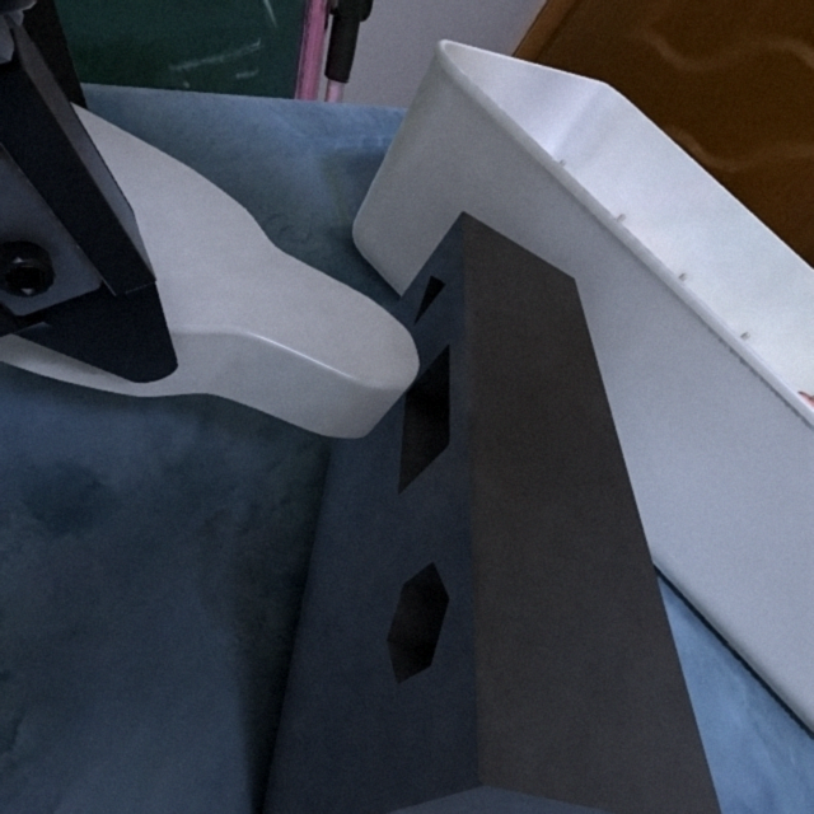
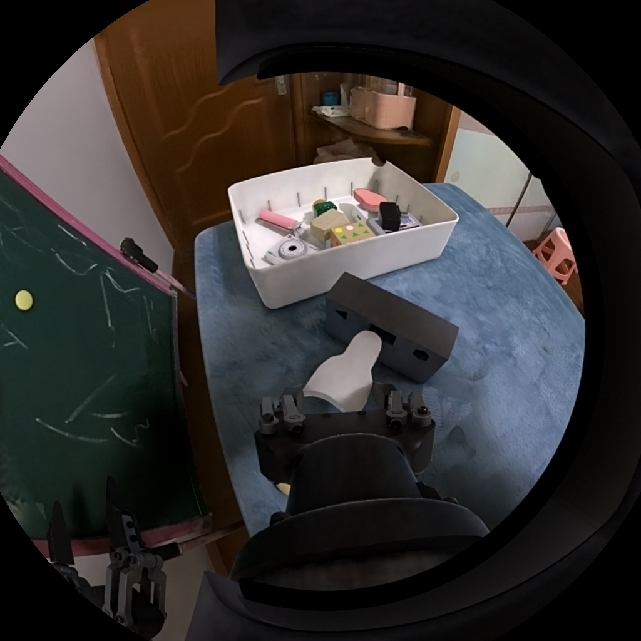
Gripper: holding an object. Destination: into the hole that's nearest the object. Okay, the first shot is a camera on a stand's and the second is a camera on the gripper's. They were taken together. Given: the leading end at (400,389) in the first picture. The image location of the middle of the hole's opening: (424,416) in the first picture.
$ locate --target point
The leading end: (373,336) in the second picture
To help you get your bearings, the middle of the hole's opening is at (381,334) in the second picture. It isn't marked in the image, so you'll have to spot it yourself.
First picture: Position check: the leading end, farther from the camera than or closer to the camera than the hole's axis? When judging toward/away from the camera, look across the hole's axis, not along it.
farther

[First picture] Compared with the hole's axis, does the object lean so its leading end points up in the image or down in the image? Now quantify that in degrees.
down, 1 degree

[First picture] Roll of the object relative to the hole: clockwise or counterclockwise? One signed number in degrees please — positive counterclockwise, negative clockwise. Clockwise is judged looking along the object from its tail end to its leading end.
1

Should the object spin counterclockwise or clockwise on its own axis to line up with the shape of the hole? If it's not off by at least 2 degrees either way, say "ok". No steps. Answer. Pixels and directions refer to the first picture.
ok

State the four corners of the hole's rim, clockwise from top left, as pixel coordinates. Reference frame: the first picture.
(449,342), (449,444), (397,495), (405,394)

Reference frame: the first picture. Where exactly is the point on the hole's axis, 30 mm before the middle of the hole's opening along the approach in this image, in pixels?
(299,359)

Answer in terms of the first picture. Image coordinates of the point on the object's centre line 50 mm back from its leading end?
(184,283)

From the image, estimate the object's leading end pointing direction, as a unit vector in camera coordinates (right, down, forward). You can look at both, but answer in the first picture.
[0.85, 0.41, 0.34]

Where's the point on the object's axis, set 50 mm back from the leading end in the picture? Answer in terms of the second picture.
(348,375)

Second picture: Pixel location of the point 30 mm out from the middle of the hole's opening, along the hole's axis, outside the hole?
(367,357)

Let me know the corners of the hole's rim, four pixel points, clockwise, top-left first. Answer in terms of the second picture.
(369,322), (396,336), (392,345), (367,332)

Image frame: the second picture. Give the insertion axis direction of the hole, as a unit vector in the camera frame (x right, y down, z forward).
[0.55, -0.72, 0.43]

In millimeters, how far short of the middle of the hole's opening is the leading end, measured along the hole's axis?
6 mm

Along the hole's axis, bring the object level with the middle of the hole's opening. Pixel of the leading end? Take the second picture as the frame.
(375,332)

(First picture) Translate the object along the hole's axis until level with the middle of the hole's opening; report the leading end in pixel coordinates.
(421,399)
